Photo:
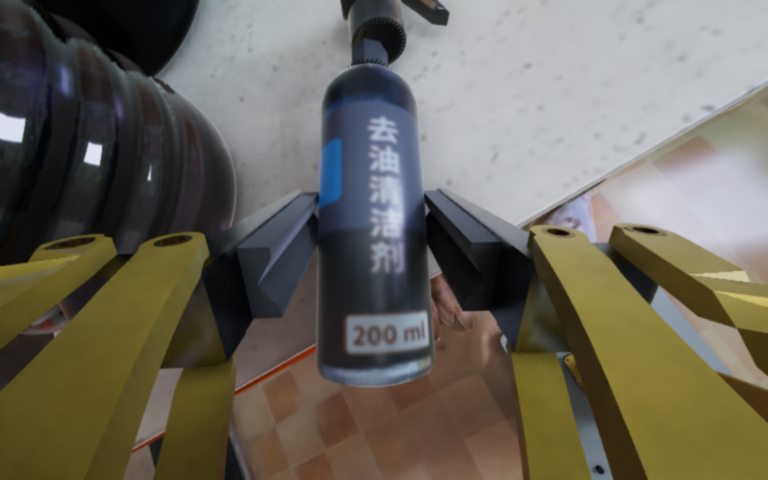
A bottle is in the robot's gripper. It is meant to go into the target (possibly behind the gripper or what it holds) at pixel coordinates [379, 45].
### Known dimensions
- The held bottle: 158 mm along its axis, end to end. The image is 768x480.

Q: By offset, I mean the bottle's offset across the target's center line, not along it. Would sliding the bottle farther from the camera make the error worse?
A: Yes

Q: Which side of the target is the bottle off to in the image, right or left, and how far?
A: Left, 7 mm

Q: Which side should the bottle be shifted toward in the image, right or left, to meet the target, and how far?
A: Right, 7 mm

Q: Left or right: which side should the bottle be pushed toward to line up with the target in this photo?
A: right

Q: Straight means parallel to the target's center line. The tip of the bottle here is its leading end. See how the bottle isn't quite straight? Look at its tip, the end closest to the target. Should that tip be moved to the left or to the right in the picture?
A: Left

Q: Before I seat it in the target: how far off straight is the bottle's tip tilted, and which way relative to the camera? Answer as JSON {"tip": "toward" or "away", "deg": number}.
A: {"tip": "away", "deg": 3}

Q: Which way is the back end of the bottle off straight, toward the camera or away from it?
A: Toward the camera, by 3°.
